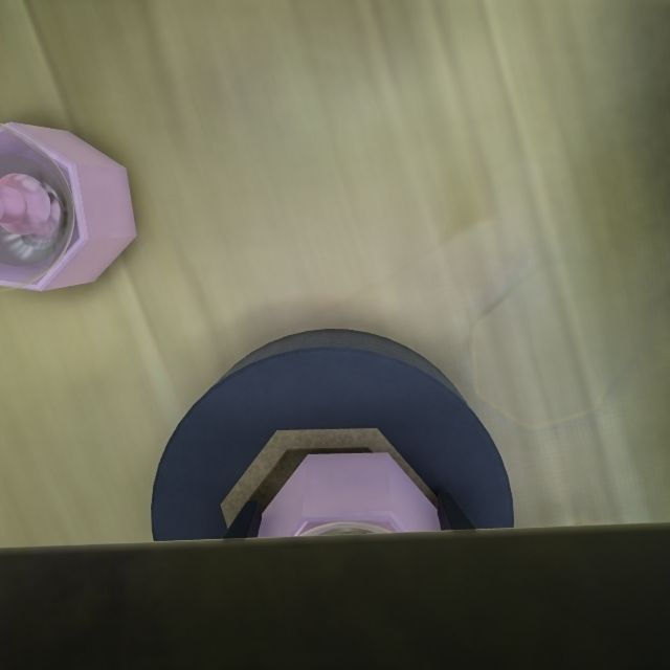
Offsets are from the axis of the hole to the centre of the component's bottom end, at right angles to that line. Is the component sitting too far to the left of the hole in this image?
No

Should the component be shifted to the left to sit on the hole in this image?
Yes

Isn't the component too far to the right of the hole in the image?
Yes
